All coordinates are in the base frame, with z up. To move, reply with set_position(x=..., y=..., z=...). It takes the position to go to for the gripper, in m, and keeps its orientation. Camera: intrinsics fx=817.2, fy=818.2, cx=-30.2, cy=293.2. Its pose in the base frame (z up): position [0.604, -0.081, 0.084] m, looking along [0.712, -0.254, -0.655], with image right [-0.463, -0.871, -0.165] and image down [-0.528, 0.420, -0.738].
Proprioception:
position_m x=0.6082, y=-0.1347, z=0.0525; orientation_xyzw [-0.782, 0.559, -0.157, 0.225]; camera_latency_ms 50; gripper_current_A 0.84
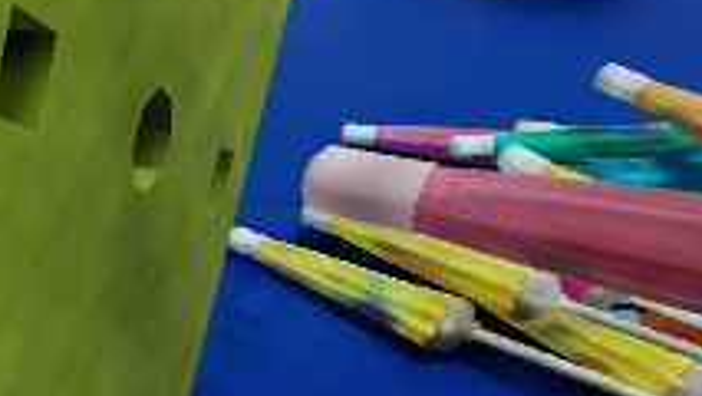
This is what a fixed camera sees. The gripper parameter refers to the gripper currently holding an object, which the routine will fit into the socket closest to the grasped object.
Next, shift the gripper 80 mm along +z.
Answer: set_position(x=0.6082, y=-0.1347, z=0.1325)

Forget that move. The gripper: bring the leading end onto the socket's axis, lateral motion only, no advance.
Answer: set_position(x=0.6119, y=-0.1409, z=0.0486)
